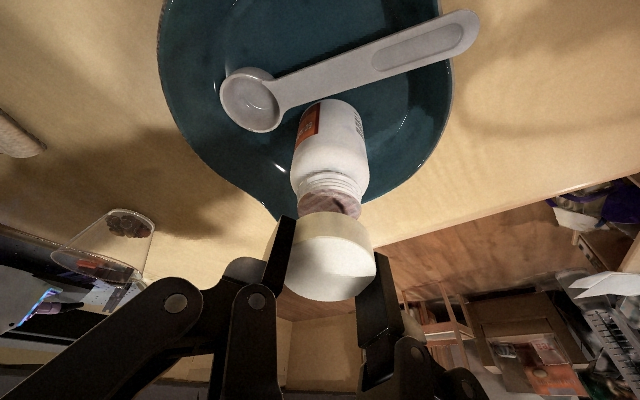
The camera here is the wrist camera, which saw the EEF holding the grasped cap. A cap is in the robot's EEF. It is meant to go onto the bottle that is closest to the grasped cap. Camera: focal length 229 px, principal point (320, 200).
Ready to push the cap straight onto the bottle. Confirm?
Not yet. Swing the cap's tail end 15 degrees away from the viewer, pivoting on its leading end. Then slide it straight on.
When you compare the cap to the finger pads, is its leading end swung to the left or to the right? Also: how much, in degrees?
0 degrees
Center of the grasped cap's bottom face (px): (327, 246)
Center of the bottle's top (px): (328, 212)
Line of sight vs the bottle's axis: 52 degrees
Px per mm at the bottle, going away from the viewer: 1.1
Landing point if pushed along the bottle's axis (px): (327, 212)
